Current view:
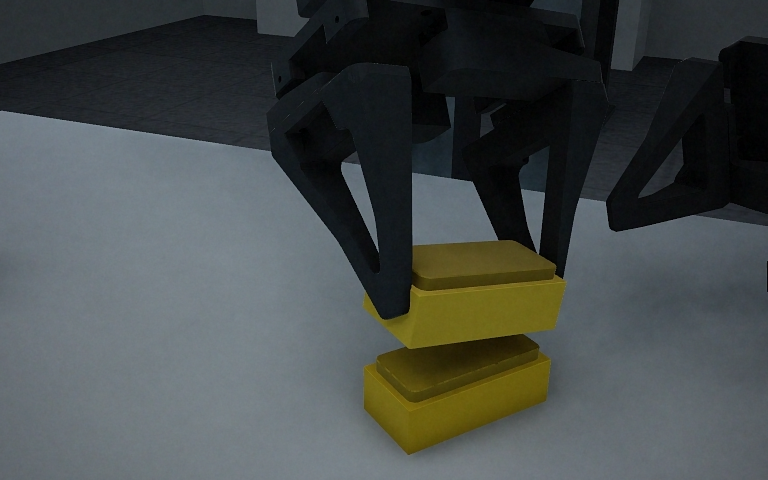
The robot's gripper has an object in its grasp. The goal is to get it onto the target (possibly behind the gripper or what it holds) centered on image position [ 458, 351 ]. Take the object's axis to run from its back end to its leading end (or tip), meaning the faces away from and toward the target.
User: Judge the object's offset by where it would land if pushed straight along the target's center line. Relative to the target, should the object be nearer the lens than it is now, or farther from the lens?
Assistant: Farther

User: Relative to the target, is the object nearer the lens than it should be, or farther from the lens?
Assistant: Nearer

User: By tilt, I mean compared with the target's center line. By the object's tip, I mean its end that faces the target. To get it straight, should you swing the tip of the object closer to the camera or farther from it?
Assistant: farther

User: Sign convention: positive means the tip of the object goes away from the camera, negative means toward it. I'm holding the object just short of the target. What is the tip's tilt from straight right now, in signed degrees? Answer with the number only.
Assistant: -5.7

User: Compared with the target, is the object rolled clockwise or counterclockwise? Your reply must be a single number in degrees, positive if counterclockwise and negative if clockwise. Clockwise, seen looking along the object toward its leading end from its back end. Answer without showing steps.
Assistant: -1.0

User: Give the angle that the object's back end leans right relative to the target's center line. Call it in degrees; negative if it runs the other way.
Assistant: 7.9

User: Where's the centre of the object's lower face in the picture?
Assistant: (459, 318)

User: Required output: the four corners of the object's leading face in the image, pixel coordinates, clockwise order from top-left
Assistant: (362, 307), (501, 293), (555, 329), (409, 349)

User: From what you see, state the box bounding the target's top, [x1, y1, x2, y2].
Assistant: [371, 315, 544, 393]

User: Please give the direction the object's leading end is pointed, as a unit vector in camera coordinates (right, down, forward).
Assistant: [-0.16, 0.93, 0.34]

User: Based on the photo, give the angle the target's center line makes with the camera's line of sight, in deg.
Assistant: 57.8

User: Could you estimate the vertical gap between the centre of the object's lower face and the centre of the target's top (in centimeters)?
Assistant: 1.63

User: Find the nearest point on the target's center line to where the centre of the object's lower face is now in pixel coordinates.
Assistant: (461, 313)

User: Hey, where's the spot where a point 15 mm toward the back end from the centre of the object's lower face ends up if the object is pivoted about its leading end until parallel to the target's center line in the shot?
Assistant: (462, 281)

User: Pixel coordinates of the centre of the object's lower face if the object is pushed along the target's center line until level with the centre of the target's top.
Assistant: (457, 357)

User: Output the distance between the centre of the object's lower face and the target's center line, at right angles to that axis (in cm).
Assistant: 0.37
